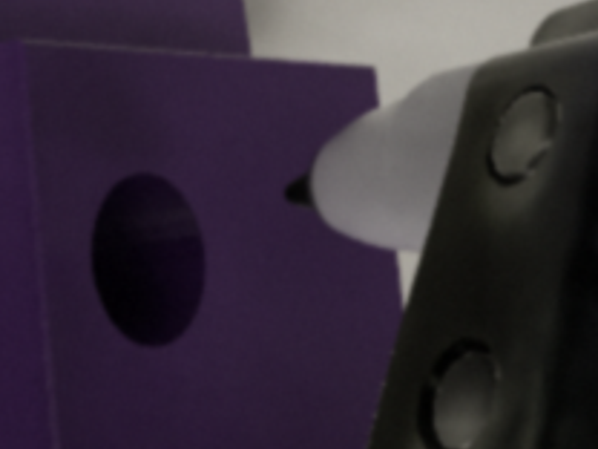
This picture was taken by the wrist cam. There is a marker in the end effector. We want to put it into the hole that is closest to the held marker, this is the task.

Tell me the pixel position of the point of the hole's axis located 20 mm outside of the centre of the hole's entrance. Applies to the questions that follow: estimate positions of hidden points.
x=324, y=233
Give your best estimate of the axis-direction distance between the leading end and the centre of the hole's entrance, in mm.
13 mm
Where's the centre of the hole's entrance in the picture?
x=150, y=259
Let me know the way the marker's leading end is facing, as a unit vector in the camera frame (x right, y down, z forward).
[-0.58, 0.16, 0.80]
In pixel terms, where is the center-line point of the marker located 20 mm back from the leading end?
x=416, y=174
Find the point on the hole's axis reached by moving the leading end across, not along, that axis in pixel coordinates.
x=263, y=242
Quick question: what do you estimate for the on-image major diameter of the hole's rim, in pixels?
175 px
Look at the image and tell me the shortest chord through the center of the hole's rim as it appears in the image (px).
113 px
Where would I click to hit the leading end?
x=298, y=191
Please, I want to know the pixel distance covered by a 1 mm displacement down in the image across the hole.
10.6
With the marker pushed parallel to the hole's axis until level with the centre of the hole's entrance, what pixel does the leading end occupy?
x=189, y=209
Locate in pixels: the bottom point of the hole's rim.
x=162, y=346
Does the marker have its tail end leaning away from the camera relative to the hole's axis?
No
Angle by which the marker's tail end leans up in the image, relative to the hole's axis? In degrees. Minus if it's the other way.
-1
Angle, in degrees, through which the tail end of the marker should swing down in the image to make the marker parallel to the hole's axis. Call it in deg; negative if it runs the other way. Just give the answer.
-1
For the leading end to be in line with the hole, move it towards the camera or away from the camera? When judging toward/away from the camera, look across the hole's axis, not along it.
Towards
